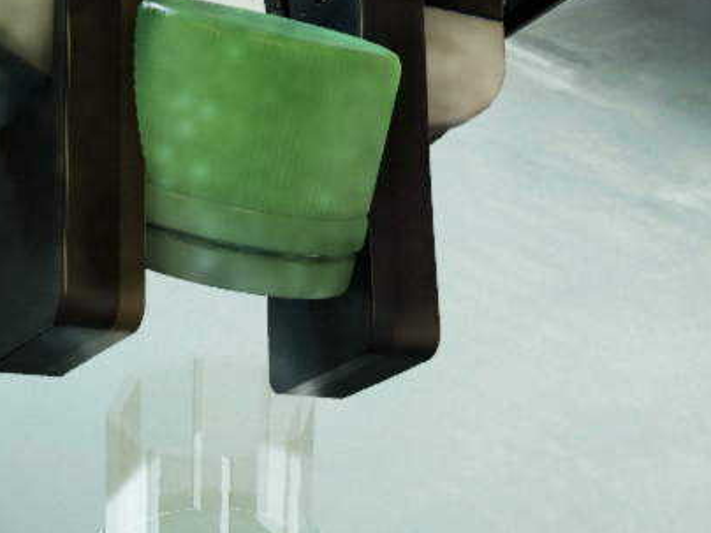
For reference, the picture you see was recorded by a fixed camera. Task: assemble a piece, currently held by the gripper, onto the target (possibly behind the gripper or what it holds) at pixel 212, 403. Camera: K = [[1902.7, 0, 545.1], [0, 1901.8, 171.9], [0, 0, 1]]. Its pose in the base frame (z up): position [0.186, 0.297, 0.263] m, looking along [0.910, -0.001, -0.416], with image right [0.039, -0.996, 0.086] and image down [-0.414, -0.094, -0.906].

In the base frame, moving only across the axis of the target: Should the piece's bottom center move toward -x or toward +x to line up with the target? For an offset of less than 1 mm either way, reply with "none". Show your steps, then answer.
Move to the right ≈ -0.2 mm, along [0.19, -0.98, 0.00]
Move away from the viewer ≈ 3.1 mm, along [0.98, 0.19, 0.00]
x: -0.2 × 0.19 + 3.1 × 0.98 = 3.0 mm
=> +x

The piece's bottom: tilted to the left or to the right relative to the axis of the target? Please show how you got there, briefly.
Bottom at (217, 260)
20 mm back along its center line: (265, 53)
If it were straight, that would be at (220, 62)
The difference has a component of 45.7 px to the right
At about 11.14 px/mm, that's 45.7 / 11.14 = 4.1 mm
Its rear end leans asin(4.1 / 20) = 12° that way, so its bottom points to the left
=> Left

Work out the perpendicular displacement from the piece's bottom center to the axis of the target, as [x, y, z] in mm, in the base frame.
[3.0, 0.8, 0.0]

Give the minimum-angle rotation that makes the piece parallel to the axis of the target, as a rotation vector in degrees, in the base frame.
[-9, -18, 0]

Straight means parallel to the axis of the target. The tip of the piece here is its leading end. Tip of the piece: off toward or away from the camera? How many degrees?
Toward, 16°

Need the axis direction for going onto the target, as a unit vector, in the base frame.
[0.00, 0.00, -1.00]

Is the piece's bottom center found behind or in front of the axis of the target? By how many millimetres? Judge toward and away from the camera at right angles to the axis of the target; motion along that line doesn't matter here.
In front, 3.1 mm
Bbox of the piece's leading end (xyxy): [84, 223, 347, 300]
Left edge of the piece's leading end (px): (84, 232)
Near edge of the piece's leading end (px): (225, 290)
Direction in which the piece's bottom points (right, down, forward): [-0.24, 0.96, 0.11]
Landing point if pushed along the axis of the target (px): (214, 420)
